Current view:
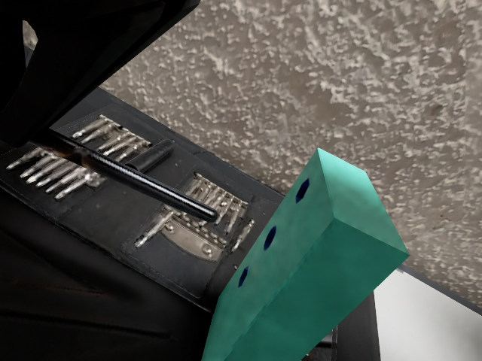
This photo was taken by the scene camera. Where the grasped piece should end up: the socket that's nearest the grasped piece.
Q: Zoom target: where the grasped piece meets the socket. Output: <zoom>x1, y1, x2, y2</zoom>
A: <zoom>70, 140, 280, 350</zoom>
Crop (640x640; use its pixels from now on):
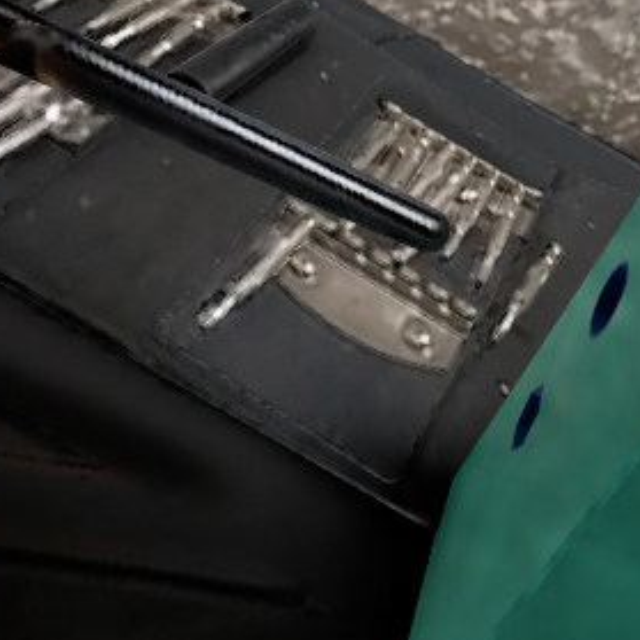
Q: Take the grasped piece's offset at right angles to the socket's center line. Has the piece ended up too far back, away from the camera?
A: Yes
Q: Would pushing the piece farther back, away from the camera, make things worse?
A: Yes
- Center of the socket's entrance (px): (608,299)
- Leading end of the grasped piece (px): (449,240)
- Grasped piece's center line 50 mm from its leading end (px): (62,59)
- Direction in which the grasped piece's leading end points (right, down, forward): [0.90, 0.43, 0.07]
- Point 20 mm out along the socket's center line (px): (460,228)
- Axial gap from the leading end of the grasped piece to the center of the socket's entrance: 20.4 mm
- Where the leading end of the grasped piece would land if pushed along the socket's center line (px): (599,311)
